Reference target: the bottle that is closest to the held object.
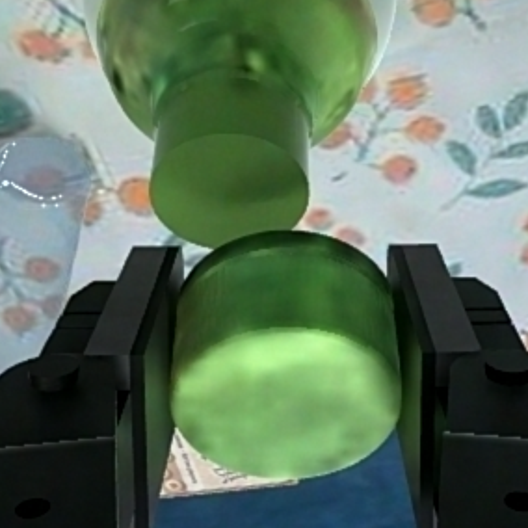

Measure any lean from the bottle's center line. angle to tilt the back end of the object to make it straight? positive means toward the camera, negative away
-3.6°
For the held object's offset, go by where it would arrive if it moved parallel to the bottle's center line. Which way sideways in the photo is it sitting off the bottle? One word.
right
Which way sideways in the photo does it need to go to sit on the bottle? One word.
left
